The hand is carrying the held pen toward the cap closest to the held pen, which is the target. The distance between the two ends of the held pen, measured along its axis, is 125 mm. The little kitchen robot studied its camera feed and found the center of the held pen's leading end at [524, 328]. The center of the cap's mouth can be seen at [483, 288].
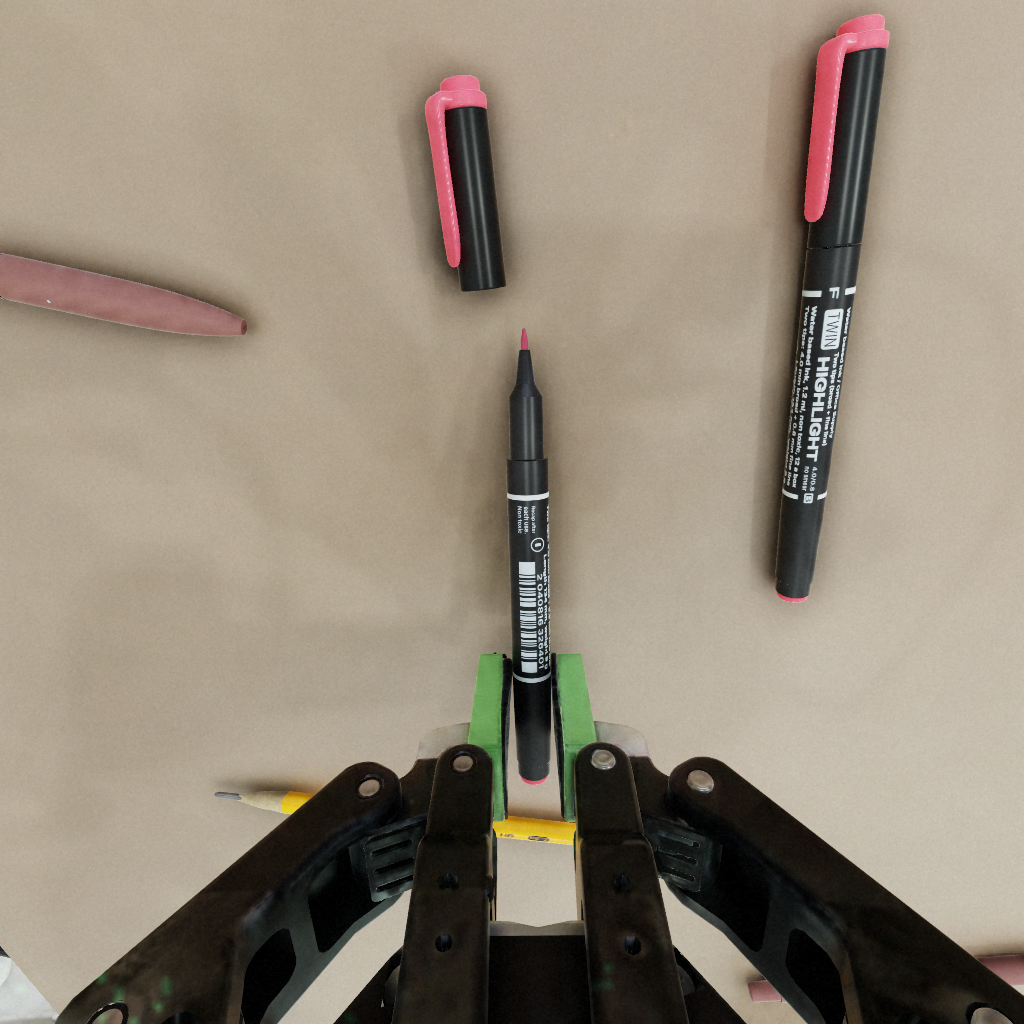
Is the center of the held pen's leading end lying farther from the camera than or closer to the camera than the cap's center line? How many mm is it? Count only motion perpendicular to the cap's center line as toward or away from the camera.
Can't tell exactly from this view: somewhere between 2.0 mm closer and 13.0 mm farther. I'd look again from closer, or from another side.
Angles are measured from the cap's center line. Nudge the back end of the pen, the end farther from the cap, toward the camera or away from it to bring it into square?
Away from it
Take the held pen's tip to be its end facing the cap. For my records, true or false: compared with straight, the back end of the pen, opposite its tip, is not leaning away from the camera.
True
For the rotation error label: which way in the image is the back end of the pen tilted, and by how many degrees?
Left, 5°
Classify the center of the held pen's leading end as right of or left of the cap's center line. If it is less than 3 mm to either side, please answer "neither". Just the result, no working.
Right
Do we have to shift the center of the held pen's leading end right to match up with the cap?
No
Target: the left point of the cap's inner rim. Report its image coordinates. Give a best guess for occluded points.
[464, 291]
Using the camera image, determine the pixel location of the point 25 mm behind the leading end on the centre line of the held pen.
[526, 431]
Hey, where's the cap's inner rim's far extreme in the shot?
[484, 287]
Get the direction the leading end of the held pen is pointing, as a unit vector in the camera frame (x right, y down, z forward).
[-0.03, -0.97, -0.23]
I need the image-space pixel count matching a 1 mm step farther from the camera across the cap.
0.3
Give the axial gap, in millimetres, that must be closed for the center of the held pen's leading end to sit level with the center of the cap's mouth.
9.9 mm
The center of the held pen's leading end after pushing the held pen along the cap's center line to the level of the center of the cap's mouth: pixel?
[520, 284]
